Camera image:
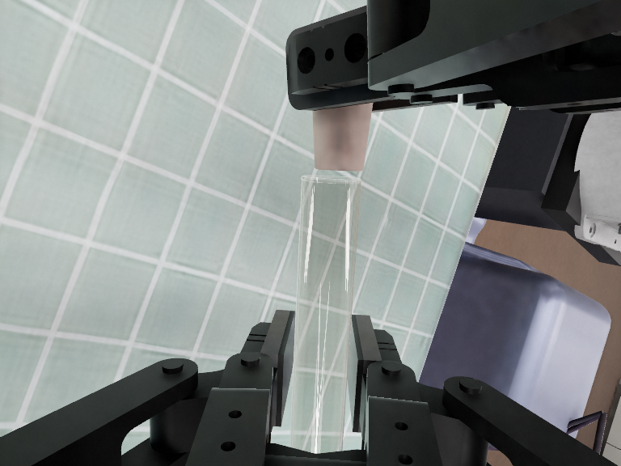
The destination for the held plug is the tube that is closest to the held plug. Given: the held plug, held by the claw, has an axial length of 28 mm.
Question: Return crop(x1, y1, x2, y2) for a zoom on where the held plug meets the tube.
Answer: crop(270, 60, 400, 190)
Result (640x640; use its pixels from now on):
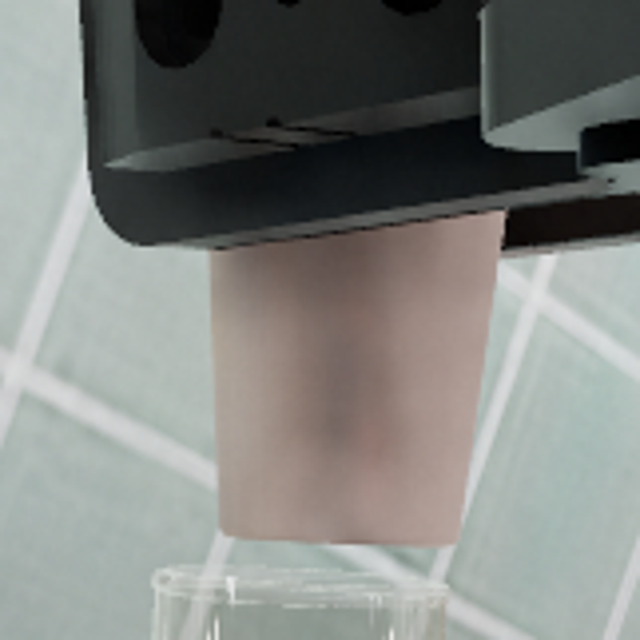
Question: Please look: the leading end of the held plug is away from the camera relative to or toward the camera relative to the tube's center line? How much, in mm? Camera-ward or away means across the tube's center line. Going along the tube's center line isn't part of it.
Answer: Hard to tell from this view: probably between 6 mm toward and 14 mm away. A closer look or another angle would help.
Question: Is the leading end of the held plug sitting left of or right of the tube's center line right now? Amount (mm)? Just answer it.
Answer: 2 mm right
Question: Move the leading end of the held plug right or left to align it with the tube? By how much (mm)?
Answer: 2 mm left
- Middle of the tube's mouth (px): (301, 577)
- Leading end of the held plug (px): (338, 541)
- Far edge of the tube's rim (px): (302, 571)
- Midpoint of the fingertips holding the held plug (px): (350, 68)
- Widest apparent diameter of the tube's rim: 258 px
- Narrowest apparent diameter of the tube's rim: 13 px
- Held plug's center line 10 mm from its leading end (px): (346, 382)
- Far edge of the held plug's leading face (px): (337, 539)
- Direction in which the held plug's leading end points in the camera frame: [-0.04, 0.99, 0.17]
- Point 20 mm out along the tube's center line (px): (319, 260)
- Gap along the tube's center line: 2 mm
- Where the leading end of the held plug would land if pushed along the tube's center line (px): (336, 580)
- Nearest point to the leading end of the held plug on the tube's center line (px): (303, 539)
